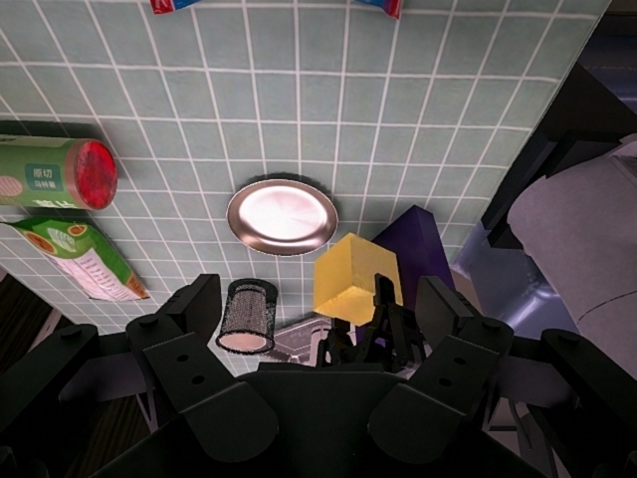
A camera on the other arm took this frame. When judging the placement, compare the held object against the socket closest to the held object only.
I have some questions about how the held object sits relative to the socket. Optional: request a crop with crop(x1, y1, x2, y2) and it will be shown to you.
crop(310, 220, 450, 360)
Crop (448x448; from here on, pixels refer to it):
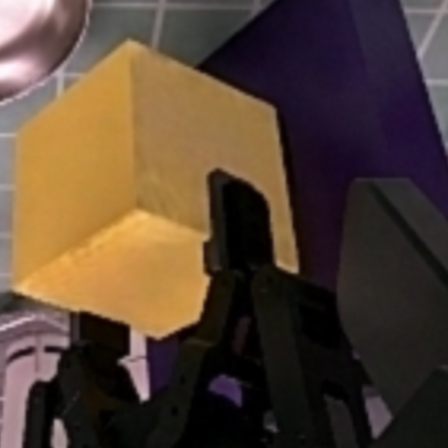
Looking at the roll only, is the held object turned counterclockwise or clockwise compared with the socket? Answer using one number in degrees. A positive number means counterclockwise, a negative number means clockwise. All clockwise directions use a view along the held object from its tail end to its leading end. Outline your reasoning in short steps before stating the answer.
Across its leading end, its midline runs from [209, 148] to [225, 308]
Matched to the socket, that would run from [207, 149] to [227, 307]
So it's rolled about 2° clockwise
So: -2
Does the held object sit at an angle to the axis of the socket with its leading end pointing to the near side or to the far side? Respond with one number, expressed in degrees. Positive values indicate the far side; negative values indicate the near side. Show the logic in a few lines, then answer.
Leading end at [217, 224]
50 mm back along its center line: [114, 181]
If it were straight, that would be at [108, 187]
The difference has a component of 3.5 px to the near side
At about 1.44 px/mm, that's 3.5 / 1.44 = 2.4 mm
Its tail end leans asin(2.4 / 50) = 3° that way, so its leading end points to the far side
So: 3
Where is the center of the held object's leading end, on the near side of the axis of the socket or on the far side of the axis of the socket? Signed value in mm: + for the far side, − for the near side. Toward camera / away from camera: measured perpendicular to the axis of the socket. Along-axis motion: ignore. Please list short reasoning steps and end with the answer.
Leading end at [217, 224], socket at [231, 233]
Gap along the axis ≈ 9.6 mm
Pushed straight in, it lands at [236, 231]
Its miss has a component of 4.5 px to the near side
Scale that way ≈ 1.64 px/mm
Offset = 4.5 / 1.64 = 2.7 mm
So: -2.7
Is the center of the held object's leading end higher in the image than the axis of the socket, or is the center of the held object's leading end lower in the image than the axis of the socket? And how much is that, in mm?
Higher, 1.5 mm
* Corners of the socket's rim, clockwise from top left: [165, 198], [282, 112], [314, 277], [180, 353]
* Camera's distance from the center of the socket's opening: 41.3 cm
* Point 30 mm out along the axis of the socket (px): [168, 212]
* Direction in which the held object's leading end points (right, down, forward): [0.81, 0.37, 0.45]
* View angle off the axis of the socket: 53 deg
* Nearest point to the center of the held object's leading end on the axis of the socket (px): [211, 226]
